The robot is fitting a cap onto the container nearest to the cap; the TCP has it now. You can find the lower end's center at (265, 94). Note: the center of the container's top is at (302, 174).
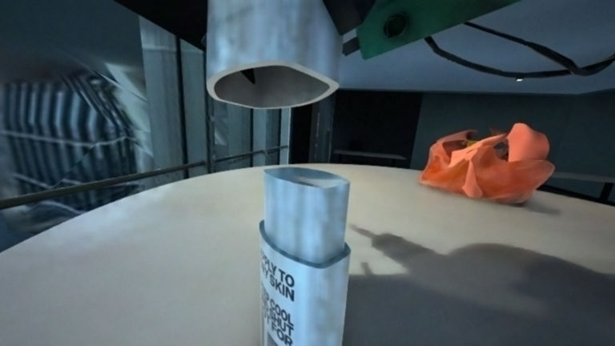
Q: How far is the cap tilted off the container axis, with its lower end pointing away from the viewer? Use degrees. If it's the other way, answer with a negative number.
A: -7.3
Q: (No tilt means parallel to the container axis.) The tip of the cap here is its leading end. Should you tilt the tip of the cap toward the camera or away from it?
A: away
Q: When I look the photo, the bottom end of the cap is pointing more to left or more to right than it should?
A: left
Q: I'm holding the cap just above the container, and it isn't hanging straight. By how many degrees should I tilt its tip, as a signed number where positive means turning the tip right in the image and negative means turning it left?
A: 1.8°
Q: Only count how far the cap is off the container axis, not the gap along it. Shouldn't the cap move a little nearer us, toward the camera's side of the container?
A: No
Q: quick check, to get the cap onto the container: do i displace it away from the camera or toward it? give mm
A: away from the camera, 15 mm
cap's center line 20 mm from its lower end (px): (268, 23)
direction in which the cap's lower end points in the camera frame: [-0.06, 0.99, 0.08]
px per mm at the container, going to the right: 2.4
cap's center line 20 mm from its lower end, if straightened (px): (265, 17)
